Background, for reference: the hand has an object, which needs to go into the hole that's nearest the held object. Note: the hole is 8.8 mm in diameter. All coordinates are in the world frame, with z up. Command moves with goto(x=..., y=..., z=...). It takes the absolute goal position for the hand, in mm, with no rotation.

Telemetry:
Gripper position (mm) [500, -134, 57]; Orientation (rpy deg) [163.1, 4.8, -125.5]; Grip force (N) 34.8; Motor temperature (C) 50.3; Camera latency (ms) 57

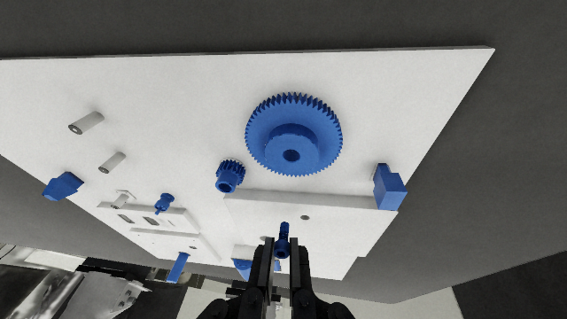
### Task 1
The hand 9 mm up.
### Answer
goto(x=500, y=-134, z=66)
